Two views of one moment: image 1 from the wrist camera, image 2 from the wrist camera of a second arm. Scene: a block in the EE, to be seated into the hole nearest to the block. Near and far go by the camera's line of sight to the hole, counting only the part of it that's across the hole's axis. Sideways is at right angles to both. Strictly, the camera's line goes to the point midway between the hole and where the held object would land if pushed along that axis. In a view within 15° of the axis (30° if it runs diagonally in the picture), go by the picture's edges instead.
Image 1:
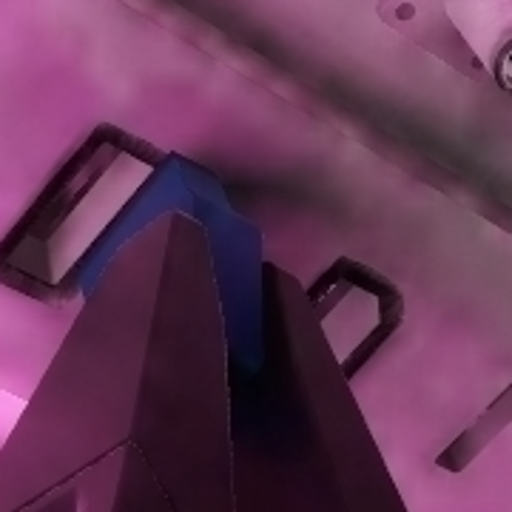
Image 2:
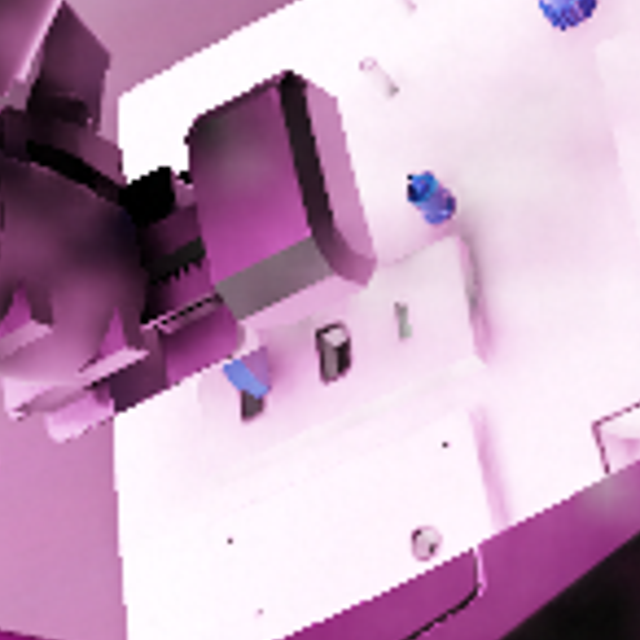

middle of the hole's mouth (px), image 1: (79, 217)
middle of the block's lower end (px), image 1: (146, 222)
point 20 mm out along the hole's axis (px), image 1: (107, 337)
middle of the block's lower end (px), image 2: (262, 373)
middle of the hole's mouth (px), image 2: (251, 390)
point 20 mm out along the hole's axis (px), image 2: (218, 365)
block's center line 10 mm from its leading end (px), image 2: (245, 359)
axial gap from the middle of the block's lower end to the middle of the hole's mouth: 1.2 mm
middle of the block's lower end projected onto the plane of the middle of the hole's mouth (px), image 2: (264, 374)
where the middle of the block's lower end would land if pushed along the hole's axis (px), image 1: (144, 215)

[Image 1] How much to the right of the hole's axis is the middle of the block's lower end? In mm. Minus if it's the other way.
7.1

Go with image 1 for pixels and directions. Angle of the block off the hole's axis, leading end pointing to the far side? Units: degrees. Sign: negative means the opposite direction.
1.1

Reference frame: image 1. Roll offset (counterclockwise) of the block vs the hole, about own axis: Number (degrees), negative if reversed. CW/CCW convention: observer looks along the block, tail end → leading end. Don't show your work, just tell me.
1.3

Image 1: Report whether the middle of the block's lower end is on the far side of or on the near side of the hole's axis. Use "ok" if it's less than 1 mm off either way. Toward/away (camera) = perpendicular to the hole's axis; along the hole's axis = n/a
far side

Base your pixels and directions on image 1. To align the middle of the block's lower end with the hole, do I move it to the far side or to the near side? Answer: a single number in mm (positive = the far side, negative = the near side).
-2.2
